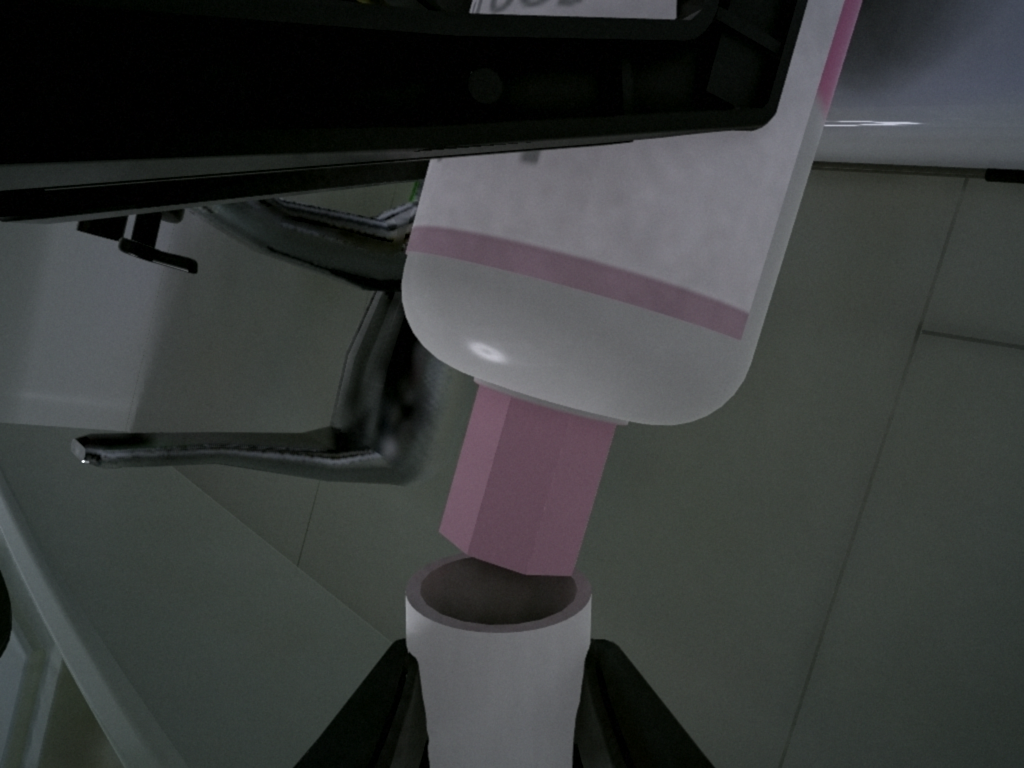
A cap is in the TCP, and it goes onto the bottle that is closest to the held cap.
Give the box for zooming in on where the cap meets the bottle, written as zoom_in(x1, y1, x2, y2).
zoom_in(320, 418, 670, 768)
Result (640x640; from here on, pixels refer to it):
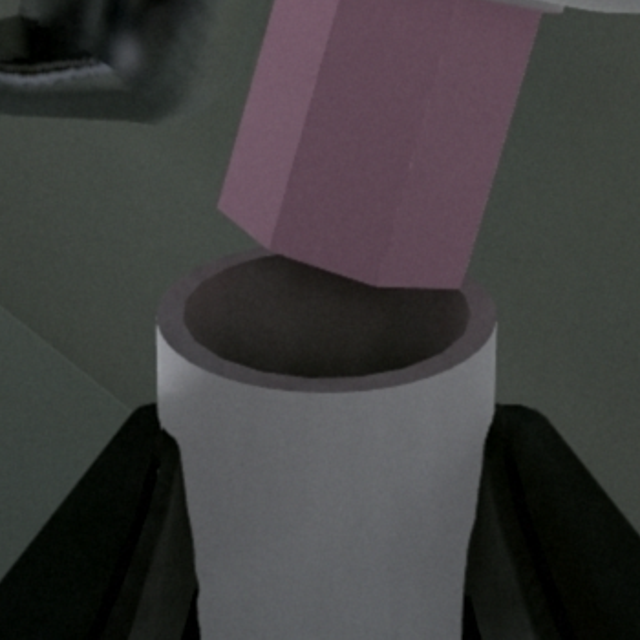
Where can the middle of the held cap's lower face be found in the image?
(326, 307)
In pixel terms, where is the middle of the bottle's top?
(346, 235)
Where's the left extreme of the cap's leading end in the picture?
(161, 298)
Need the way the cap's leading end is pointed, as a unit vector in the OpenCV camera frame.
[0.01, -0.99, -0.17]
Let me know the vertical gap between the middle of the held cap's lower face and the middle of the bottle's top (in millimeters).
5
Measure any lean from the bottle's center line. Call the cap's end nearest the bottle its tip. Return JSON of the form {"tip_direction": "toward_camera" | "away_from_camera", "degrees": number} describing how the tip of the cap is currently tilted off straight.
{"tip_direction": "toward_camera", "degrees": 6.7}
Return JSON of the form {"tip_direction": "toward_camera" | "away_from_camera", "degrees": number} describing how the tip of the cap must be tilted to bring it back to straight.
{"tip_direction": "away_from_camera", "degrees": 6.7}
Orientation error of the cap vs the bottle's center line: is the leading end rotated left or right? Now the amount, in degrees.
14.5 deg left
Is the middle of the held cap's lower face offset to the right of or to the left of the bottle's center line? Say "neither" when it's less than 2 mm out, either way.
neither
